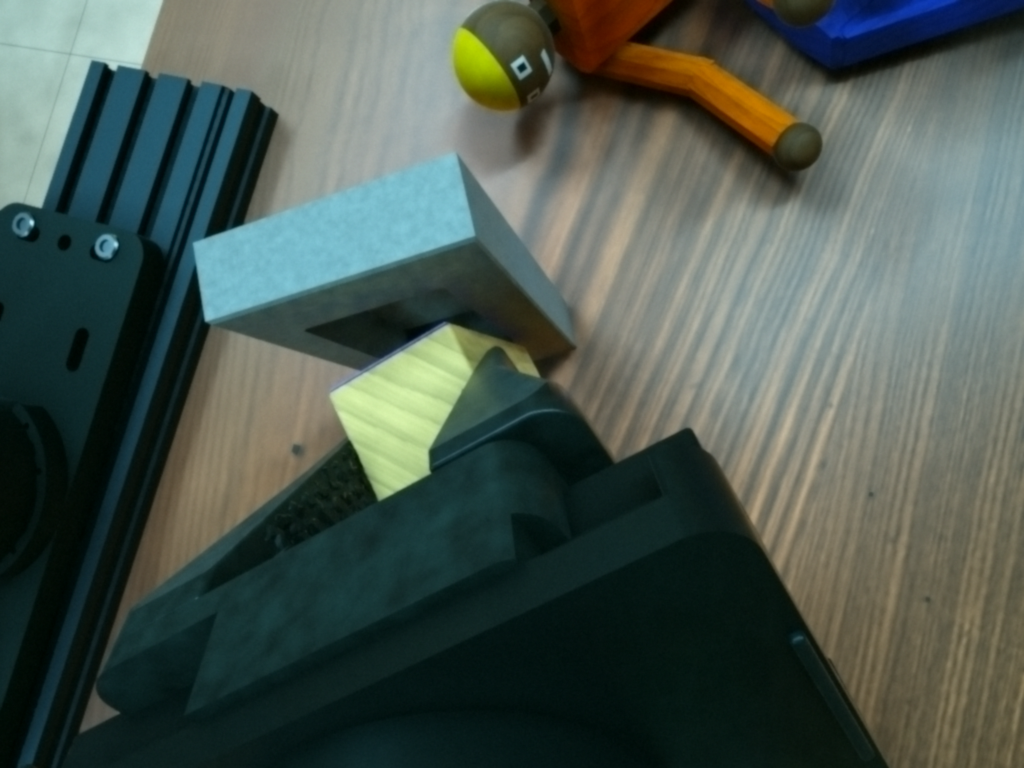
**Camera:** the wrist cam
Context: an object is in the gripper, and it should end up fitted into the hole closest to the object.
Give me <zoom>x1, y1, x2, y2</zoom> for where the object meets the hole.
<zoom>240, 170, 620, 550</zoom>
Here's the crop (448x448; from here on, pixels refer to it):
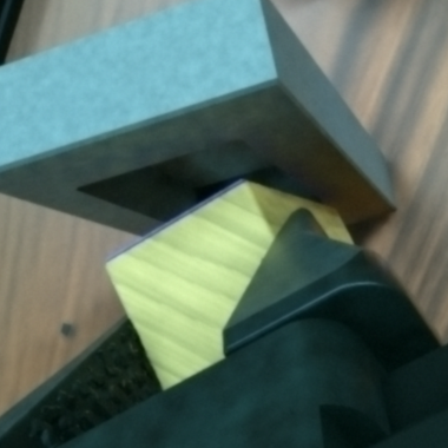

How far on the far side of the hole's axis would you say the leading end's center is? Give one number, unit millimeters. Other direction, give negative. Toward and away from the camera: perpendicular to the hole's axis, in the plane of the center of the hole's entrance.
0.2

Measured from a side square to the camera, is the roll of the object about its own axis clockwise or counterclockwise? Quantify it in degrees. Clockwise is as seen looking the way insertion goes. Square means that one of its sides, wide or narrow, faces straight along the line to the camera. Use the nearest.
Counterclockwise, 17°

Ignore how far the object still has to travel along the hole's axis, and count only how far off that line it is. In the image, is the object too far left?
No

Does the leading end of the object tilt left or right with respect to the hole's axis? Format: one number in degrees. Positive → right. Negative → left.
-14

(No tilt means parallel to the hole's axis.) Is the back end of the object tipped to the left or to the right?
right

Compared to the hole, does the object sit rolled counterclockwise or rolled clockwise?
Counterclockwise
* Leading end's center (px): (234, 228)
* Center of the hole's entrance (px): (219, 197)
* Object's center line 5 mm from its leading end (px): (245, 249)
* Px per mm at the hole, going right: 4.7
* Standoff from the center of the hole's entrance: 7.5 mm
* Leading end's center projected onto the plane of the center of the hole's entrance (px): (227, 195)
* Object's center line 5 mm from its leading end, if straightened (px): (239, 251)
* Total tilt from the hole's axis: 14°
